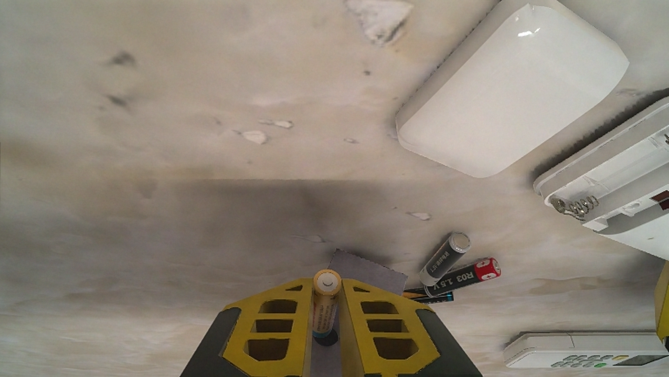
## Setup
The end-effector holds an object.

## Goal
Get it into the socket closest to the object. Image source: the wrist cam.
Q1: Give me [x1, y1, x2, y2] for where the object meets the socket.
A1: [280, 277, 380, 377]
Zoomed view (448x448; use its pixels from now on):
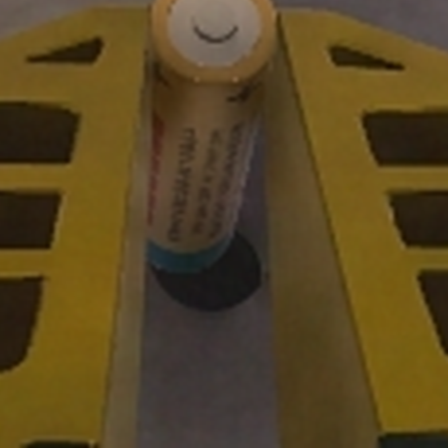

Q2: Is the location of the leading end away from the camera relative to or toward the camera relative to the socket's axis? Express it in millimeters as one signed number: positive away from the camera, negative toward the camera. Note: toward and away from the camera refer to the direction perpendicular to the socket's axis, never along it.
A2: 0

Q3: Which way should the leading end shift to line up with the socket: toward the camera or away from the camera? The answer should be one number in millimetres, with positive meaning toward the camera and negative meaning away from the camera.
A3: 0

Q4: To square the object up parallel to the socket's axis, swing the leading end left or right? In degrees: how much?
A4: 1° right

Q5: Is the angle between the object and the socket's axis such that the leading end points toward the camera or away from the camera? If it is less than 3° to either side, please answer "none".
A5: Toward

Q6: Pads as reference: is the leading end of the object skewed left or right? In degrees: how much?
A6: 2° left

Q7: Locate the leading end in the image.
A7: (180, 223)

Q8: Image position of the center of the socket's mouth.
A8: (210, 246)

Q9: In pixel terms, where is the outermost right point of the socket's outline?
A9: (271, 257)

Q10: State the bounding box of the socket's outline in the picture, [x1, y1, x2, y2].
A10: [147, 184, 272, 311]

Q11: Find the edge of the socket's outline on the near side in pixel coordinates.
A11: (200, 310)

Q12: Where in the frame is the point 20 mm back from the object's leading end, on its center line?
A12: (194, 138)

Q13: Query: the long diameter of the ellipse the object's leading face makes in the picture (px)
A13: 106

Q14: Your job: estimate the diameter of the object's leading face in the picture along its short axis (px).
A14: 104

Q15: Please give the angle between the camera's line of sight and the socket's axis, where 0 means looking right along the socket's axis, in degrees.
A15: 16

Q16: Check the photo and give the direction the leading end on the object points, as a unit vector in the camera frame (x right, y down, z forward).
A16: [-0.09, 0.63, 0.77]

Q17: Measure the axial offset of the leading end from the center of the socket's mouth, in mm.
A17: 4

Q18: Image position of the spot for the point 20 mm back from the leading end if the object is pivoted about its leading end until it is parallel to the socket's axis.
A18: (190, 152)

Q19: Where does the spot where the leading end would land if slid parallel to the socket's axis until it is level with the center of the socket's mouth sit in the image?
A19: (179, 236)
